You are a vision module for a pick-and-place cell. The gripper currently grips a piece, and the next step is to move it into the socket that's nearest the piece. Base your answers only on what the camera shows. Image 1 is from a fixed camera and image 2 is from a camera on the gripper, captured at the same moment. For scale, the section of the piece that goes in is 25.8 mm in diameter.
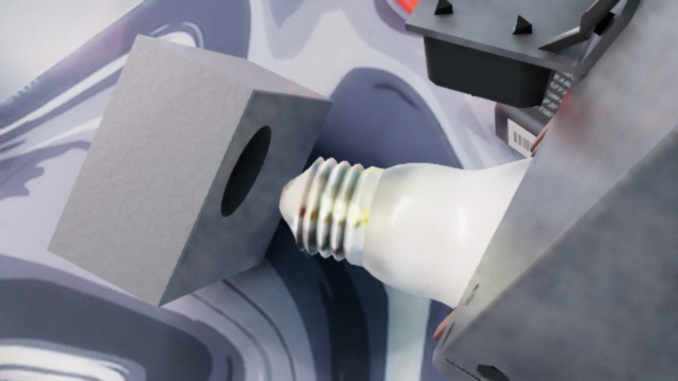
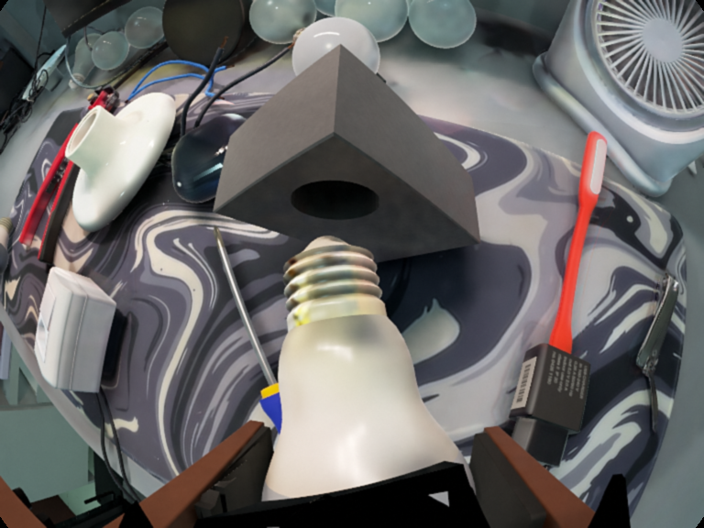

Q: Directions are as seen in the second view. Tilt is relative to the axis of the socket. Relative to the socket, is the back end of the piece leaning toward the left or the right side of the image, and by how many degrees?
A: Toward the right side, 10 degrees

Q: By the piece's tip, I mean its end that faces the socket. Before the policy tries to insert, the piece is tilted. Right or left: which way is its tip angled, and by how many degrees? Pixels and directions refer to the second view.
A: Left, 10 degrees

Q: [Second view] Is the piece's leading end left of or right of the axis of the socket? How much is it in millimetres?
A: 2.3 mm left

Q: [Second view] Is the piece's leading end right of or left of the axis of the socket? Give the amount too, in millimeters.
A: 2.3 mm left

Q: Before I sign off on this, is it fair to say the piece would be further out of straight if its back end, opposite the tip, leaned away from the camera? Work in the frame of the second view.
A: No

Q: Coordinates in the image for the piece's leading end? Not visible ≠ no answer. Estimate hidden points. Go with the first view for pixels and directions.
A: (283, 197)

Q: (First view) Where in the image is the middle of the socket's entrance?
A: (246, 171)

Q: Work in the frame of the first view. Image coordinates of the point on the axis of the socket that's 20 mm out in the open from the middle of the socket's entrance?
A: (313, 204)

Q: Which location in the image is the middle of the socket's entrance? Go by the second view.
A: (335, 202)

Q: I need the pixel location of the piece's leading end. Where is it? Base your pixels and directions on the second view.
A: (325, 241)

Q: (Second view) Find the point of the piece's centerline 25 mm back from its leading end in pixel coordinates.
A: (338, 327)

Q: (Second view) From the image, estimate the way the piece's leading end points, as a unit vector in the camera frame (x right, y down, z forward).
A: [-0.16, -0.91, 0.37]

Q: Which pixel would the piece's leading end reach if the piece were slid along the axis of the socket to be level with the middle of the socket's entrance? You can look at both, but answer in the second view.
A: (327, 202)

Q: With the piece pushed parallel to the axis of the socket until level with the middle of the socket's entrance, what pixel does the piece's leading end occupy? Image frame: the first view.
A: (242, 177)

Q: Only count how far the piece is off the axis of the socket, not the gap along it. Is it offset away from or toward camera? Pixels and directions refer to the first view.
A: Toward

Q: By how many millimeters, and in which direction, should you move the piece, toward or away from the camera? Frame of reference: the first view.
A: 1.2 mm away from the camera
